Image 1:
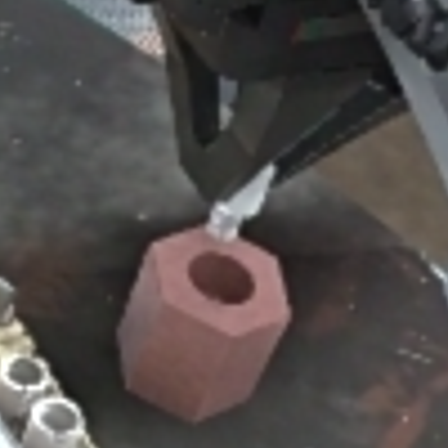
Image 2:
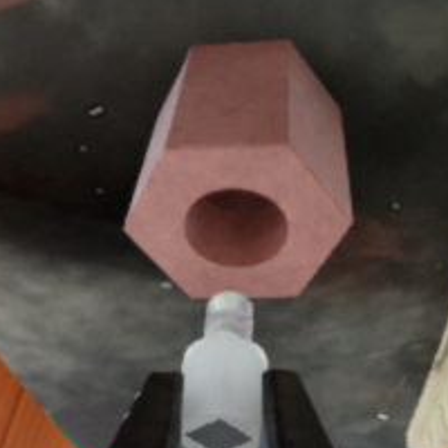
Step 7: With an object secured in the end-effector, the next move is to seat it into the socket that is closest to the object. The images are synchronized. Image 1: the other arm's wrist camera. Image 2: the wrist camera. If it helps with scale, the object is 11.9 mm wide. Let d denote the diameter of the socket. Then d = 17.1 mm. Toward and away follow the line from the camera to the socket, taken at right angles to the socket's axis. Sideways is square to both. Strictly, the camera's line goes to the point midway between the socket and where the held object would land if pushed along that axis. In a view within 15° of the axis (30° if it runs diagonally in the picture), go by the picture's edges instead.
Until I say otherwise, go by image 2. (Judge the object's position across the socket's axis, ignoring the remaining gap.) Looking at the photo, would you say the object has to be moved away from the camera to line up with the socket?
No
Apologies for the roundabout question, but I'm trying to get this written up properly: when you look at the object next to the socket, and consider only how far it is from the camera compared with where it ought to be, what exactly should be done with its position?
Move it closer to the camera
